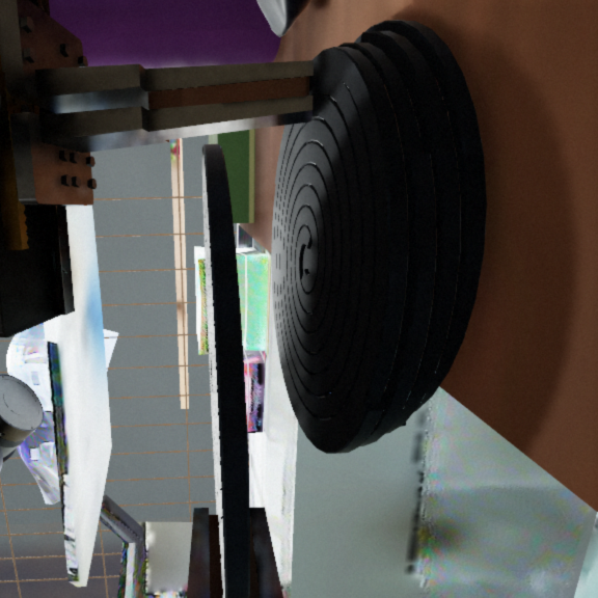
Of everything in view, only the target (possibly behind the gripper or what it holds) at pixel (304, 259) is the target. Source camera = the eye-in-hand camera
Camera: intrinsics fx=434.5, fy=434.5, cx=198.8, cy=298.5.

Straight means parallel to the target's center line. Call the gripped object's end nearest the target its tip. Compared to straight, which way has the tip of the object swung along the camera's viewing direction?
Toward the camera
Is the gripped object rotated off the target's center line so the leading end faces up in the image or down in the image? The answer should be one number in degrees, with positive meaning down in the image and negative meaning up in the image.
-1
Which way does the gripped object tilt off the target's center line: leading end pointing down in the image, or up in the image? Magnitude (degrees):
1° up
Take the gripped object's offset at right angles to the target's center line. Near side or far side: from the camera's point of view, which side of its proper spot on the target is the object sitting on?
Near side
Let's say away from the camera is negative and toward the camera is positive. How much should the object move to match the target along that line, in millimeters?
-18.5 mm
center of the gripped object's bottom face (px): (225, 371)
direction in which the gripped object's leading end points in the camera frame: [1.00, -0.04, -0.01]
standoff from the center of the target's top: 28.2 mm
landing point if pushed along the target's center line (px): (326, 367)
